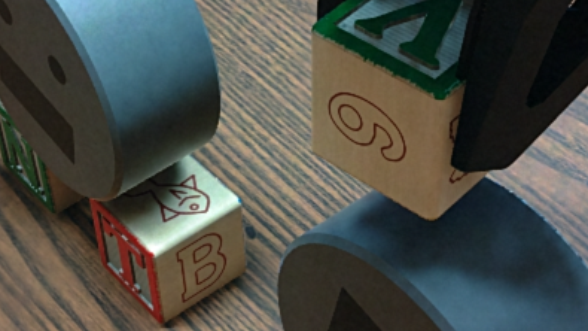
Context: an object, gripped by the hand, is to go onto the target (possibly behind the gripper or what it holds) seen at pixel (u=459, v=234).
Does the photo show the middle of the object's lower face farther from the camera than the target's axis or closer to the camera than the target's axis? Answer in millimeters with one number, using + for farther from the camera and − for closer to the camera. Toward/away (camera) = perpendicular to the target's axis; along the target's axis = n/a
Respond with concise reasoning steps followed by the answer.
Lower end at (417, 145), target at (459, 234)
Gap along the axis ≈ 12.6 mm
Pushed straight on, it lands at (415, 192)
Its miss has a component of 38.9 px farther from the camera
Scale that way ≈ 3.8 px/mm
Offset = 38.9 / 3.8 = 10.2 mm
So: 10.2
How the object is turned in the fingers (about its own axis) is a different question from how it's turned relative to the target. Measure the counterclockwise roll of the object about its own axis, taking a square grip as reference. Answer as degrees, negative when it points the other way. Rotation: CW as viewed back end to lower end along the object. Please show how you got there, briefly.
Across its lower end, its midline runs from (356, 112) to (481, 181)
Square in the fingers, that would run from (364, 106) to (473, 187)
So it's rolled about 8° counterclockwise
So: 8
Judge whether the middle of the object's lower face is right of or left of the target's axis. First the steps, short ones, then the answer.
Lower end at (417, 145), target at (459, 234)
Gap along the axis ≈ 12.6 mm
Pushed straight on, it lands at (415, 192)
Its miss has a component of 46.8 px left
Scale that way ≈ 5.29 px/mm
Offset = 46.8 / 5.29 = 8.8 mm
So: Left
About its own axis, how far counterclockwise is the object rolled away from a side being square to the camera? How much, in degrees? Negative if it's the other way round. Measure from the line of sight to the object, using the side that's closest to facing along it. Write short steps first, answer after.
Across its lower end, its midline runs from (356, 112) to (481, 181)
Square to the camera, that would run from (339, 140) to (496, 151)
So it's rolled about 35° clockwise
So: -35
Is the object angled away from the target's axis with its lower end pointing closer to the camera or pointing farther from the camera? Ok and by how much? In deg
Closer, 1°
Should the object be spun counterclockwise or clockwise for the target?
Clockwise
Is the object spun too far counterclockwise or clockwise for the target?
Counterclockwise
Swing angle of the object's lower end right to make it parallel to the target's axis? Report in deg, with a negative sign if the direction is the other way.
1
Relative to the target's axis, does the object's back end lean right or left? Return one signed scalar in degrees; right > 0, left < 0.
1
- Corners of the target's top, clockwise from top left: (365, 250), (487, 169), (553, 218), (429, 304)
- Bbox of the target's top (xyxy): [365, 169, 553, 304]
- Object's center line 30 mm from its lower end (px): (425, 20)
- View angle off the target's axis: 43°
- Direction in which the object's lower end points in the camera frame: [0.05, 0.71, 0.70]
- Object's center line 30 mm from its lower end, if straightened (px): (422, 21)
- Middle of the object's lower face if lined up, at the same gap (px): (463, 187)
